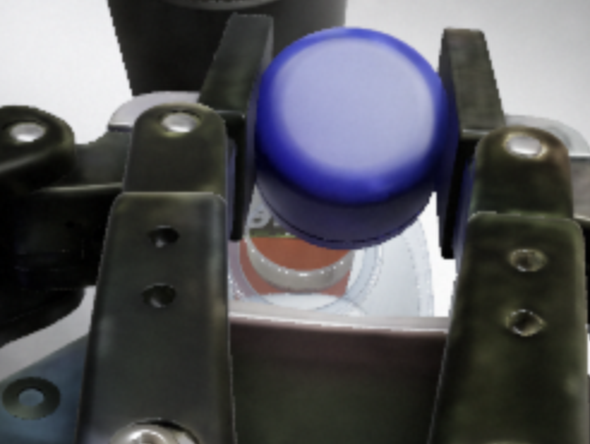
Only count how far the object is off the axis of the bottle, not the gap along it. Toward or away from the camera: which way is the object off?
Away from the camera
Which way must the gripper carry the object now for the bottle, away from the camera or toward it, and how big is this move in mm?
Toward the camera, 3 mm.
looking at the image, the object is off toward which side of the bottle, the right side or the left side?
the right side
